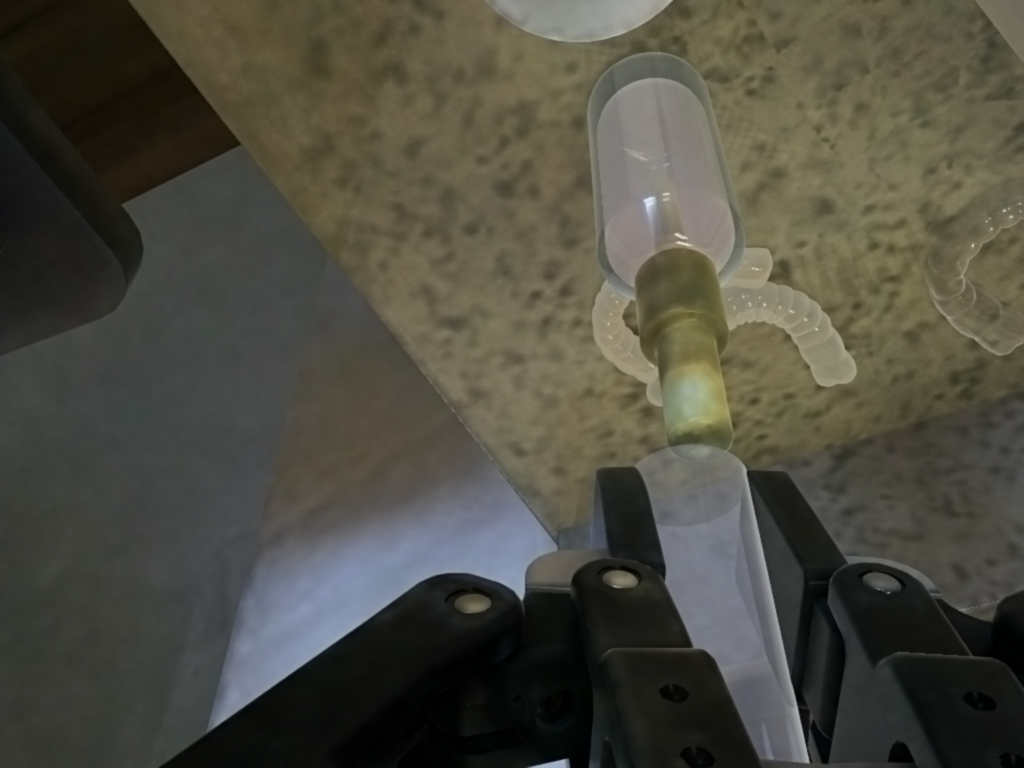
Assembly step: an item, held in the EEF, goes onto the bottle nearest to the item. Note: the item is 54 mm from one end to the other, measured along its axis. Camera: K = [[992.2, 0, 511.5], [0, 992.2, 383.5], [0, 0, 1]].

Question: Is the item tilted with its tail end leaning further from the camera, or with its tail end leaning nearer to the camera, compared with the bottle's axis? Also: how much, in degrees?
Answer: nearer, 1°
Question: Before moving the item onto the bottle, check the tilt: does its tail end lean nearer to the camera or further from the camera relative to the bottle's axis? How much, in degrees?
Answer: nearer, 1°
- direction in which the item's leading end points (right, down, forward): [0.01, -0.67, 0.74]
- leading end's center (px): (685, 486)
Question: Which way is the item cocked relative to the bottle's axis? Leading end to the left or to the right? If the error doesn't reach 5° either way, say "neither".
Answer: neither
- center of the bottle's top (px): (701, 443)
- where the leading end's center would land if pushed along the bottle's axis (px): (677, 425)
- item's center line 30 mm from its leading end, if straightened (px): (705, 641)
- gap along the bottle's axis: 14.7 mm
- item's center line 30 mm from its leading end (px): (710, 639)
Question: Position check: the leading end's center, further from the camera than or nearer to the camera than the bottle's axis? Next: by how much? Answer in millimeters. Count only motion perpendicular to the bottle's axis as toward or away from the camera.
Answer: nearer, 5.6 mm
